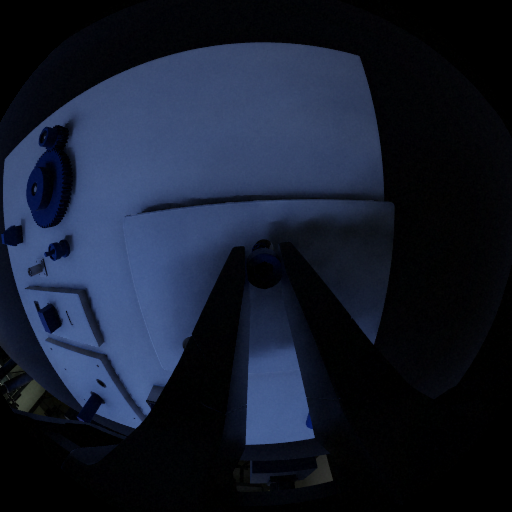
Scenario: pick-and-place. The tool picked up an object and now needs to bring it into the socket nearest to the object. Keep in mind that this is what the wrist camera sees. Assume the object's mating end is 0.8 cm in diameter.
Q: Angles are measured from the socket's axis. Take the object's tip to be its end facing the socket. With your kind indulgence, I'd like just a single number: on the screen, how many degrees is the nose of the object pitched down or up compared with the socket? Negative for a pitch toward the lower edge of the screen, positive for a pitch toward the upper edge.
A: +2°
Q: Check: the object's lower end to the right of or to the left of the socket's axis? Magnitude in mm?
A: Left, 2 mm
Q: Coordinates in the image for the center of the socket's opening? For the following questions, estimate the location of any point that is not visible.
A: (263, 248)
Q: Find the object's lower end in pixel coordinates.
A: (260, 250)
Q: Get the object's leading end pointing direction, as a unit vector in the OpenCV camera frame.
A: [-0.02, -0.28, 0.96]
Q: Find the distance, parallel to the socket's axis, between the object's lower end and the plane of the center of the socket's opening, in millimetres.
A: Unclear when looking along the axis: about 0 to 9 mm. A look from the side would settle it.
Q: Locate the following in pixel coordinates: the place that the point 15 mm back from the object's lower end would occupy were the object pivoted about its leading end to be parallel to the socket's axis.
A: (262, 258)
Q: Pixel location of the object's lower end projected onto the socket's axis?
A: (264, 249)
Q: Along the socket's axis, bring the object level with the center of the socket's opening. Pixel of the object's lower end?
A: (260, 249)
